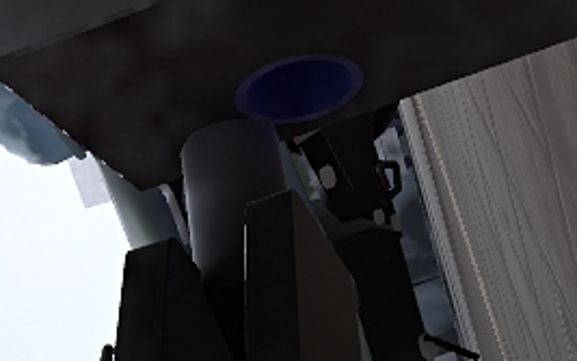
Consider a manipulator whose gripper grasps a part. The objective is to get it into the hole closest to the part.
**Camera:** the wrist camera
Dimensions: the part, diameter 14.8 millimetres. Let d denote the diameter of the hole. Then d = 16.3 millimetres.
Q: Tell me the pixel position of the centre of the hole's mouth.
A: [299, 90]

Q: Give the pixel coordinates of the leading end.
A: [229, 134]

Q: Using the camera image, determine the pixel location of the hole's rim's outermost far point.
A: [302, 116]

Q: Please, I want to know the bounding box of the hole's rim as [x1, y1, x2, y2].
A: [245, 59, 352, 118]

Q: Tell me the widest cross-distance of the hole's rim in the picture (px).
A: 109 px

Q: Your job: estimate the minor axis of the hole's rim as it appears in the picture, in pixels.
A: 54 px

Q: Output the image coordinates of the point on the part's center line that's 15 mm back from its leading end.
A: [244, 228]

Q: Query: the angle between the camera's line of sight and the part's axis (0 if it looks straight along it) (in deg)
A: 62 deg

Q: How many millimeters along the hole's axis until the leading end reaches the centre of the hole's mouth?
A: 3.3 mm

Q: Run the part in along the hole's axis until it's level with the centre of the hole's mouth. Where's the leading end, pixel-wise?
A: [225, 115]

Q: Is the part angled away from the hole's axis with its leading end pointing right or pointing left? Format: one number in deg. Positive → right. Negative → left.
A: 1

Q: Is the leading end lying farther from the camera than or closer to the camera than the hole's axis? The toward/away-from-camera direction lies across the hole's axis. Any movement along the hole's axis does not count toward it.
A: farther

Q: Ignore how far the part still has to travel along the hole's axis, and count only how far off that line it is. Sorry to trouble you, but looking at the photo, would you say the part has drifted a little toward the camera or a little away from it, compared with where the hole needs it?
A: away
